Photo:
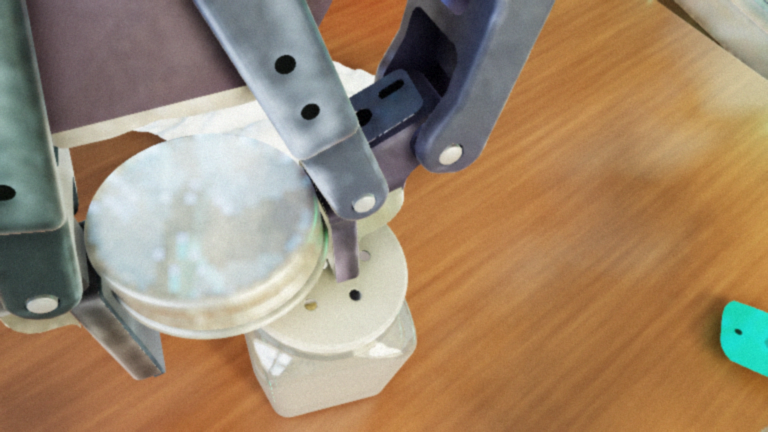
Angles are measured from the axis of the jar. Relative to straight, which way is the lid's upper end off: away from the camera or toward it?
Its upper end is off away from the camera.
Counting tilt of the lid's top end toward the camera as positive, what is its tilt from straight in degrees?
-12°
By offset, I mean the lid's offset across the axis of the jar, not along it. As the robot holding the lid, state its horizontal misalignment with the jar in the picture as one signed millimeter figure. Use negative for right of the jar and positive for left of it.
+21.8 mm
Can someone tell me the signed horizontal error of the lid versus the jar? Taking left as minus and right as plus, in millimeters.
-21.8 mm
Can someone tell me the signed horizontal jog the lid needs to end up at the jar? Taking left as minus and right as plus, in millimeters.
+21.8 mm
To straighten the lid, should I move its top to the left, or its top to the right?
Top to the right
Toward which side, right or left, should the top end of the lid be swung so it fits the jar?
right
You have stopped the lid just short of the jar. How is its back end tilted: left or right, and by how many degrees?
Left, 5°
